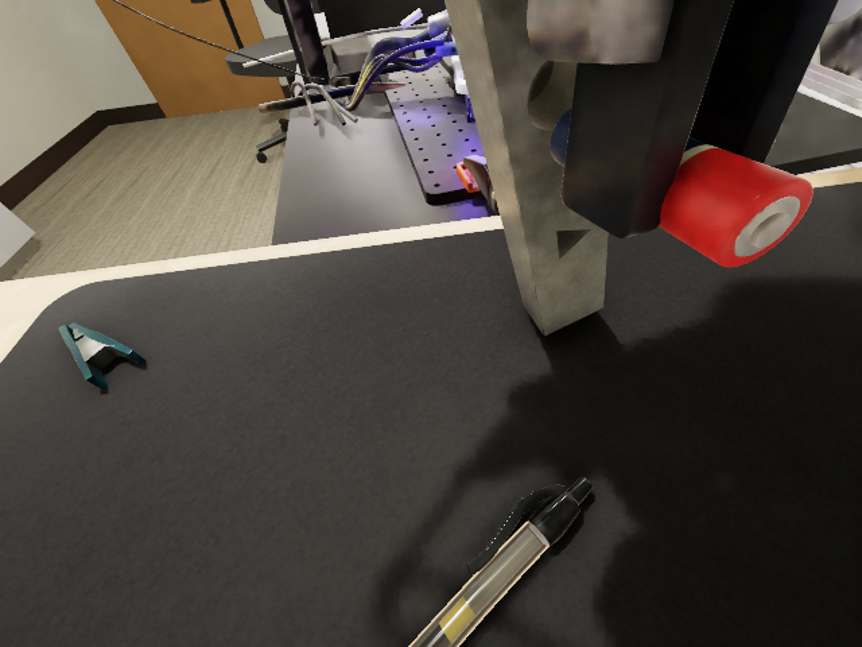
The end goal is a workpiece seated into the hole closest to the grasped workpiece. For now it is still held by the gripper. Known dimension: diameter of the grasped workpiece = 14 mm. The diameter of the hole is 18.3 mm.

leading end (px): x=574, y=134
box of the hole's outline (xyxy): [527, 47, 593, 129]
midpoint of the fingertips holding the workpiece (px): x=639, y=204
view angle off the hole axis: 37.9 degrees
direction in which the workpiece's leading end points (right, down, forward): [-0.28, -0.66, 0.70]
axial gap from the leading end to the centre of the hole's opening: 12.6 mm
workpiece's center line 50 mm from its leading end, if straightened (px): x=749, y=258
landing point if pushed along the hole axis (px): x=548, y=115
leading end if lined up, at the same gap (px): x=588, y=109
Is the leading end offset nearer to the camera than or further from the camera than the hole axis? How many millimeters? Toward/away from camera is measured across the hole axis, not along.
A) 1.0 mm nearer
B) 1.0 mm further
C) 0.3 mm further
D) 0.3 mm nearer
B
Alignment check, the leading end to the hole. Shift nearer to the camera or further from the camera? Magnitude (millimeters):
nearer, 1.0 mm
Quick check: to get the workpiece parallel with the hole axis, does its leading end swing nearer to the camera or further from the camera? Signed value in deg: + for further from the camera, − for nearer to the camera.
-3.6
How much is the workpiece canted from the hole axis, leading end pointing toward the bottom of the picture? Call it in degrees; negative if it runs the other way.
5.0
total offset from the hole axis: 5.7 mm
